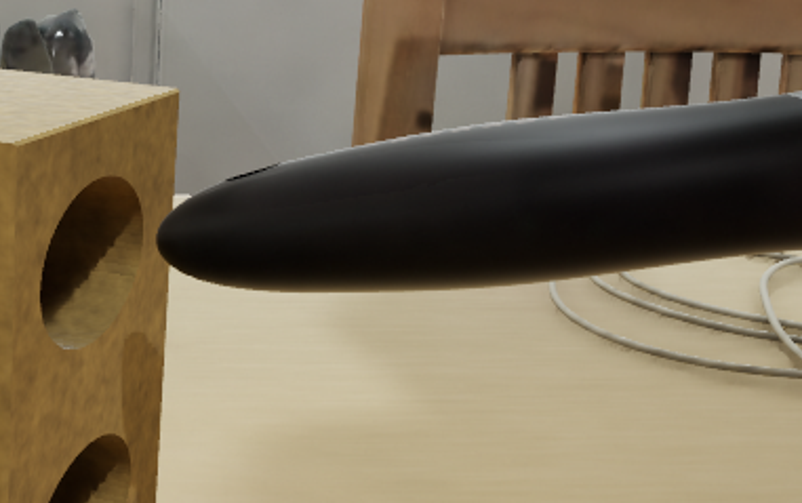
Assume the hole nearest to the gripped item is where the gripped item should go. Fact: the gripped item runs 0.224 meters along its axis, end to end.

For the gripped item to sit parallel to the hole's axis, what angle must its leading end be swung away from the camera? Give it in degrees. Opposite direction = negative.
-4

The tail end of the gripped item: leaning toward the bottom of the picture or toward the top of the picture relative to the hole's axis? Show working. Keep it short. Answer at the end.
Leading end at (160, 240)
50 mm back along its center line: (547, 197)
If it were straight, that would be at (546, 298)
The difference has a component of 98.5 px toward the top of the picture
At about 8.36 px/mm, that's 98.5 / 8.36 = 11.8 mm
Its tail end leans asin(11.8 / 50) = 14° that way, so its leading end points toward the bottom of the picture
=> Up

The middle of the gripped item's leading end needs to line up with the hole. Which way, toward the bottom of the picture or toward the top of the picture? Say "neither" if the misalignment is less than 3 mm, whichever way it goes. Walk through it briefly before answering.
Leading end at (160, 240), hole at (96, 261)
Gap along the axis ≈ 8.4 mm
Pushed straight in, it lands at (102, 231)
Its miss has a component of 30.8 px toward the top of the picture
Scale that way ≈ 7.4 px/mm
Offset = 30.8 / 7.4 = 4.2 mm
=> Down

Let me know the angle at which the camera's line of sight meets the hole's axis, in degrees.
68

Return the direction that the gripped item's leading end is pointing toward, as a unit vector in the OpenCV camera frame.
[-0.92, 0.09, 0.38]
